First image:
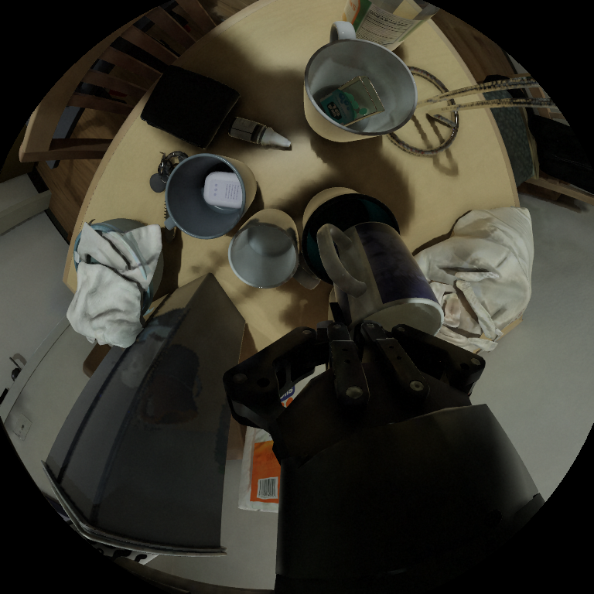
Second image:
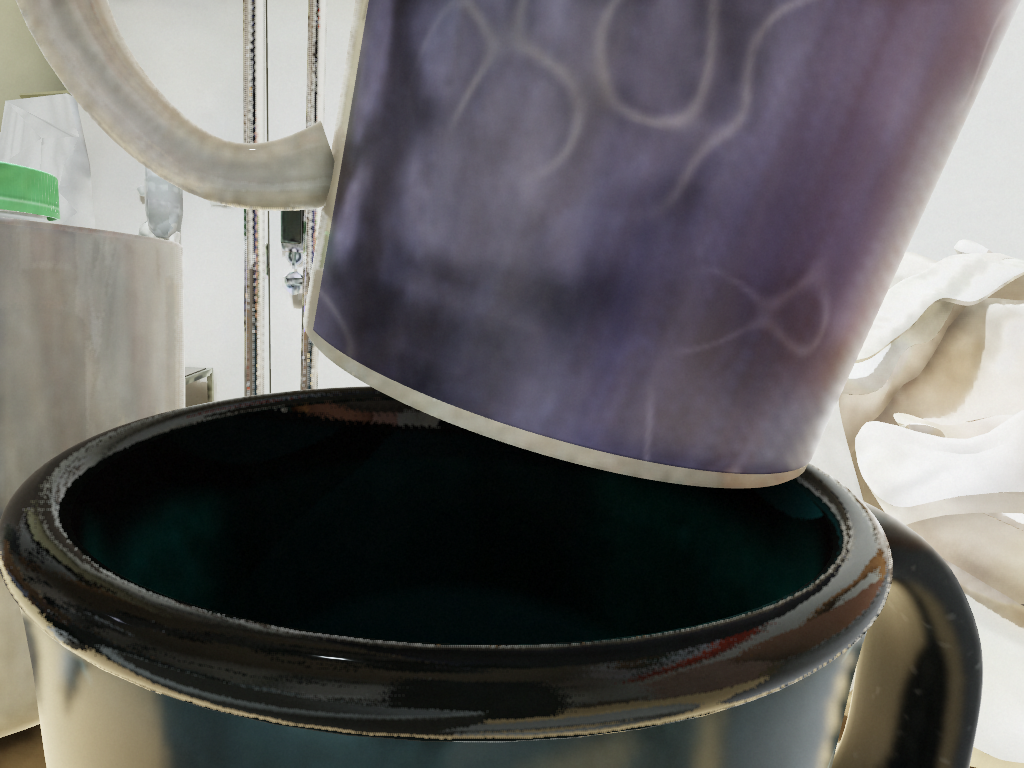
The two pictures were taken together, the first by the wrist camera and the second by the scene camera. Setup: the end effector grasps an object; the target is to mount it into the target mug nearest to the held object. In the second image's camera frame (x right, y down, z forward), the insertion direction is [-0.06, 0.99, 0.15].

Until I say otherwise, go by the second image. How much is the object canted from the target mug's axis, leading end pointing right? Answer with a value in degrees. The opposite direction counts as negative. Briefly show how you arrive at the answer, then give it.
Leading end at (552, 370)
50 mm back along its center line: (654, 21)
If it were straight, that would be at (576, 25)
The difference has a component of 73.4 px right
At about 7.21 px/mm, that's 73.4 / 7.21 = 10.2 mm
Its back end leans asin(10.2 / 50) = 12° that way, so its leading end points left
=> -12
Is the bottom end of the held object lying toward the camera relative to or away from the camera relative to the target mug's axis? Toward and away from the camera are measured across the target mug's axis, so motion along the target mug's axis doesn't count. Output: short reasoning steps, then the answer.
The second image: leading end at (552, 370), target mug at (476, 445)
The first image: leading end at (367, 254), target mug at (353, 245)
Let g be the gap along the axis, d the offset away from the second image's camera, and s the offset to the right in the second image
s ≈ 10.8 mm
In the second image it looks 12.1 mm out along the axis: 0.97 g + 0.26 d - 0.02 s = 12.1
In the first image it looks 6.5 mm across the axis (right is positive): 0.99 d - 0.13 s = 6.5
Solving: g = 10.6 mm, d = 8.0 mm
=> Away
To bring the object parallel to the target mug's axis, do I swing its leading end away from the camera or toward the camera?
Toward
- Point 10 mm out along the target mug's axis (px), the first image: (355, 248)
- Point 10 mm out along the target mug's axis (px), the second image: (480, 377)
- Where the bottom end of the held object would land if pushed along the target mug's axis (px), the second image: (548, 436)
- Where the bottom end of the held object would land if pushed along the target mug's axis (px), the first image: (364, 250)
